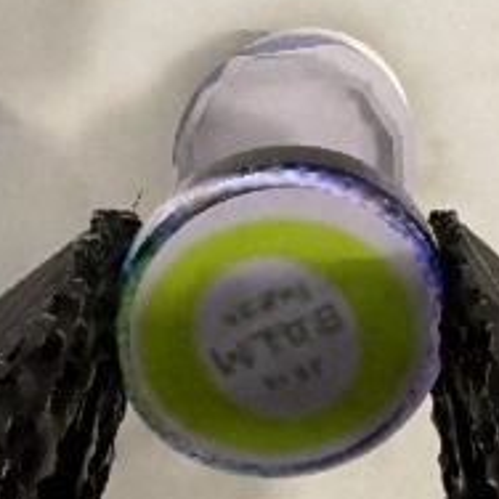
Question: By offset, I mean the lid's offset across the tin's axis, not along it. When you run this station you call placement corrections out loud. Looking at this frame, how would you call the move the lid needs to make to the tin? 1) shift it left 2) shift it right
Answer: 1

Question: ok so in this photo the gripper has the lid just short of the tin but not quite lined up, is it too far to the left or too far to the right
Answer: too far to the right

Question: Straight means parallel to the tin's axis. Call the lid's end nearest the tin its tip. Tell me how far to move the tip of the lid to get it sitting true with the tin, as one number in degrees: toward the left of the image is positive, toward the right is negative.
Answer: -6.6°

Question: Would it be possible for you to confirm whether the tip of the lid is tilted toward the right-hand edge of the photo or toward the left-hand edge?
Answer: It is tilted toward the left-hand edge.

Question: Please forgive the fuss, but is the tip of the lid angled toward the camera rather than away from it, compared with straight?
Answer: Yes

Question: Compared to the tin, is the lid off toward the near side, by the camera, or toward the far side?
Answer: Toward the far side, 10.2 mm.

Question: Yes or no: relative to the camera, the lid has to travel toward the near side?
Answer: Yes

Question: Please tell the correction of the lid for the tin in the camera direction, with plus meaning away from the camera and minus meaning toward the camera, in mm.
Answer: -10.2 mm
